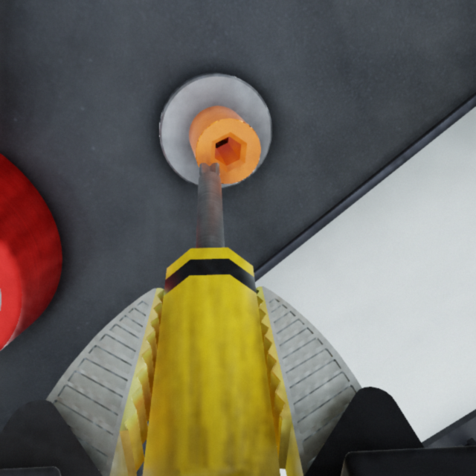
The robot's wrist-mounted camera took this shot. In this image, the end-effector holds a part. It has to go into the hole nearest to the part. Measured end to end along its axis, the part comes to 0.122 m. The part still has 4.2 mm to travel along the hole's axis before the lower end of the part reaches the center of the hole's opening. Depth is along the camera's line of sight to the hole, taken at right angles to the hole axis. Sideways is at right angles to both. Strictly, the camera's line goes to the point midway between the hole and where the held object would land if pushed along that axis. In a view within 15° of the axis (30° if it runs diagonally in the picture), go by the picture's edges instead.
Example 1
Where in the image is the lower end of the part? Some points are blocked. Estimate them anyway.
[209, 169]
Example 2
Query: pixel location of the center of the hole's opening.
[228, 152]
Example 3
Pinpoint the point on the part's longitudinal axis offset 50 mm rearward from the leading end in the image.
[210, 245]
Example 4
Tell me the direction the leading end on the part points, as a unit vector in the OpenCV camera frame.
[-0.06, -0.62, 0.78]
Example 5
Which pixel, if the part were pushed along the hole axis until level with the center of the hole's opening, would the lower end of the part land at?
[208, 166]
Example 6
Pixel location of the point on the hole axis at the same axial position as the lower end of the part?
[230, 155]
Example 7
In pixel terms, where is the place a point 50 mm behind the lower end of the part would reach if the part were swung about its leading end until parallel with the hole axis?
[231, 218]
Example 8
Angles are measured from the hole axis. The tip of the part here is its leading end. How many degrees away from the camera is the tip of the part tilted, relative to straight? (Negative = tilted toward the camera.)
-7°
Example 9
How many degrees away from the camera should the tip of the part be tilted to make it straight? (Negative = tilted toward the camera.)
7°
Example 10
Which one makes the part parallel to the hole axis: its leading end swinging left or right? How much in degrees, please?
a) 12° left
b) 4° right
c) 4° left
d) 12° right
a
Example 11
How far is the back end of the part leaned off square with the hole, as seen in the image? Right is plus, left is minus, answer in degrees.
-12°
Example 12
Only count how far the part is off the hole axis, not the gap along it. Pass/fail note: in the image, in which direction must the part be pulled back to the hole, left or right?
Right
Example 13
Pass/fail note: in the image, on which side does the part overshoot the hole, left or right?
Left
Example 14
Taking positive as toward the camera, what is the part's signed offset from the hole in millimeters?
-0.9 mm
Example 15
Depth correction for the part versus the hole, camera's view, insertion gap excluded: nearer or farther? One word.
nearer
